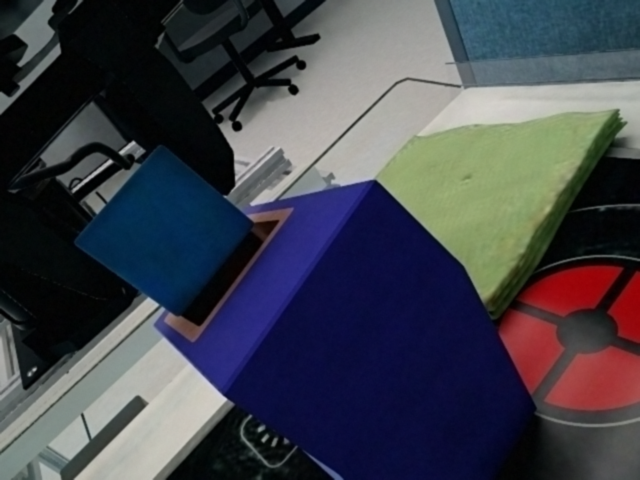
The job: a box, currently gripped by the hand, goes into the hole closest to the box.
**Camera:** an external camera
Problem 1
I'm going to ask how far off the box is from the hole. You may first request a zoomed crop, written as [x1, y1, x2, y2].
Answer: [70, 150, 340, 420]
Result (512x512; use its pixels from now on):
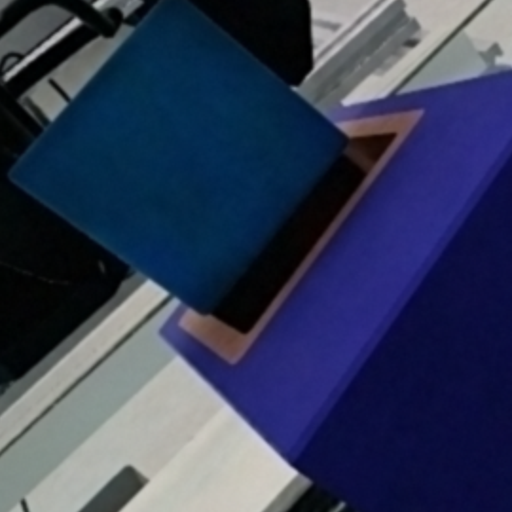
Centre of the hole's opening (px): (291, 225)
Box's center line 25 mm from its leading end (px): (118, 99)
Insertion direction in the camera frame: [0.71, 0.62, 0.33]
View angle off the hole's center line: 77°
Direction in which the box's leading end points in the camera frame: [0.71, 0.62, 0.34]
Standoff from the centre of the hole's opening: 4.8 mm
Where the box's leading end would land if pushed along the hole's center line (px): (289, 232)
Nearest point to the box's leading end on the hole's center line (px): (265, 205)

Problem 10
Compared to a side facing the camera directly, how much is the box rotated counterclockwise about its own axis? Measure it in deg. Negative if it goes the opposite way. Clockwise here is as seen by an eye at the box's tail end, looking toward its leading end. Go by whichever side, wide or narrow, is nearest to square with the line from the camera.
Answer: -1

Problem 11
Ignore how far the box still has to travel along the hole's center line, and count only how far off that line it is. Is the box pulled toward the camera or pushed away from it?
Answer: pulled

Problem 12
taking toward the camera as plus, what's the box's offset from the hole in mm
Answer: +2.0 mm

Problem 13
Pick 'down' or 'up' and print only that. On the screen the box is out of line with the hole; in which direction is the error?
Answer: down

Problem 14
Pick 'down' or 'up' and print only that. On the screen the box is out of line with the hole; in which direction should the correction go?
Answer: up

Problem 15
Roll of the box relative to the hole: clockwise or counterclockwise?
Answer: Clockwise
